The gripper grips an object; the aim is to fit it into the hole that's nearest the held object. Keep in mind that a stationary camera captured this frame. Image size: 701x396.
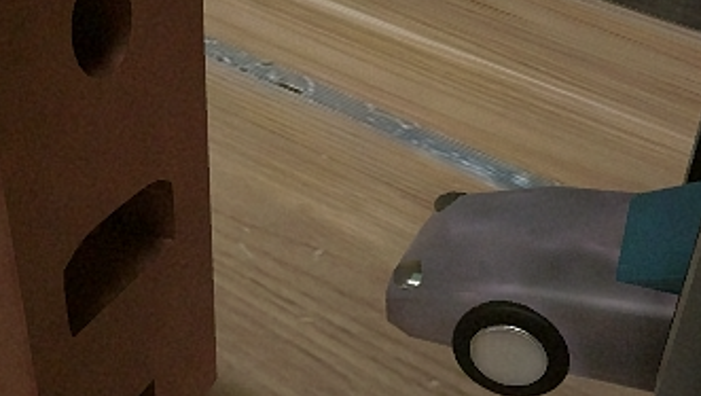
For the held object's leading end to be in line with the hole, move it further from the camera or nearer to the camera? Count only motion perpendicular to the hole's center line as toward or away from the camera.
Further
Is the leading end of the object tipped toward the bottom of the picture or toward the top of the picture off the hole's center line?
Down
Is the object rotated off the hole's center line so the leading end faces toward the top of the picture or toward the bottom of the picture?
Down
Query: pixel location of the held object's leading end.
(405, 254)
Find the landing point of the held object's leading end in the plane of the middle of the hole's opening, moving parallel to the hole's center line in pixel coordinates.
(119, 192)
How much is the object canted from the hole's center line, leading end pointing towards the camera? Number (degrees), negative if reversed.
-2
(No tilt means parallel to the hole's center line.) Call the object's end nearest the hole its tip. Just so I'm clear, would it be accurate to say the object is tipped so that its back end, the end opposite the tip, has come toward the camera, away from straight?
Yes
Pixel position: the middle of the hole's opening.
(124, 247)
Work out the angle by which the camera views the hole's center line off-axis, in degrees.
61°
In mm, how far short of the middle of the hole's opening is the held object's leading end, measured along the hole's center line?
41.1 mm
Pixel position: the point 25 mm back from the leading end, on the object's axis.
(647, 293)
